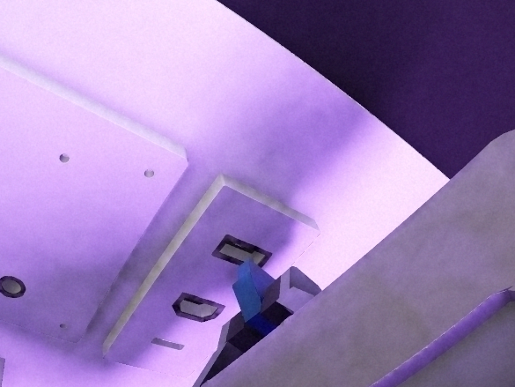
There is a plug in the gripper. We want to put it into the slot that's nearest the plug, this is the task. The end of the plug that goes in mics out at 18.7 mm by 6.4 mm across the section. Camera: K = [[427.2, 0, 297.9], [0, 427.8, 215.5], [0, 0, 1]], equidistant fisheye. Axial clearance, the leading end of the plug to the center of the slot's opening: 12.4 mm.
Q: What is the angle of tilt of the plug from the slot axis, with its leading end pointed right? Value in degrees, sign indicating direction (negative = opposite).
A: 7.8

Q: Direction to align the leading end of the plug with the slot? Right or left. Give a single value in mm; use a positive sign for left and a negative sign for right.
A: 3.9

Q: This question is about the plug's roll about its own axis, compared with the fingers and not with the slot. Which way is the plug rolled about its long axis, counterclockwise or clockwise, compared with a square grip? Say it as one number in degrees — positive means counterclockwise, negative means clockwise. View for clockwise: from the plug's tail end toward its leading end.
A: -3.4

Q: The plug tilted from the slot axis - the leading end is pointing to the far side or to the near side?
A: Far side

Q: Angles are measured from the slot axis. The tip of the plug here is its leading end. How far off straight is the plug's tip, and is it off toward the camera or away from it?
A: 10.9°, away from the camera

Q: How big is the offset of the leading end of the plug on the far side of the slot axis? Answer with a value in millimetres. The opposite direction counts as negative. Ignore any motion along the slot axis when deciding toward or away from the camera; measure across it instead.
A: 2.4

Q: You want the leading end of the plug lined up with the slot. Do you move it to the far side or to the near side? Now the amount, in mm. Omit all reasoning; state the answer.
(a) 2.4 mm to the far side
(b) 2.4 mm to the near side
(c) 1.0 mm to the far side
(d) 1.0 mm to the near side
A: b

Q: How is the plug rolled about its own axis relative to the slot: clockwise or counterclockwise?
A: Clockwise

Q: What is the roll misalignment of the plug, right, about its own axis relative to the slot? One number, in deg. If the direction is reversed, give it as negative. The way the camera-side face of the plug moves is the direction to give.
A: 10.6
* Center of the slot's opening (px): [242, 254]
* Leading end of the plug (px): [259, 276]
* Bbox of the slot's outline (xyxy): [218, 240, 266, 267]
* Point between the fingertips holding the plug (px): [273, 304]
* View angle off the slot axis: 43.9 deg
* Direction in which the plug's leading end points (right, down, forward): [-0.13, -0.48, 0.87]
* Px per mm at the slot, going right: 2.4
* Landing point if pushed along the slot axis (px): [252, 255]
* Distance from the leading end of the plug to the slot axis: 4.5 mm
